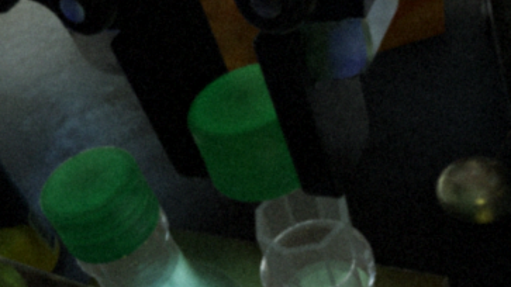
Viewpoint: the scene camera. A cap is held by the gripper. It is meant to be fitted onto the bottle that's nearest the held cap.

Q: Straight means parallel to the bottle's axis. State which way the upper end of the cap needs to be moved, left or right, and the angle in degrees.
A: Right, 2.0 degrees
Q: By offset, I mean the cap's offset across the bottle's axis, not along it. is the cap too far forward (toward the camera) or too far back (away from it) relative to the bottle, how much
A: too far back, 11.2 mm
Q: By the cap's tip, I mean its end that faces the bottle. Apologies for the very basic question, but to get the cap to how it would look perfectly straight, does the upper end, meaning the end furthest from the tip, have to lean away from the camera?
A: No
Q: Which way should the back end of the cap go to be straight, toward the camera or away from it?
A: Toward the camera, by 3.2°.
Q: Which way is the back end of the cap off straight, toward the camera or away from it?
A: Away from the camera, by 3.2°.
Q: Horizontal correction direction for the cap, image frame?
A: right
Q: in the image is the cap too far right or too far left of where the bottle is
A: too far left
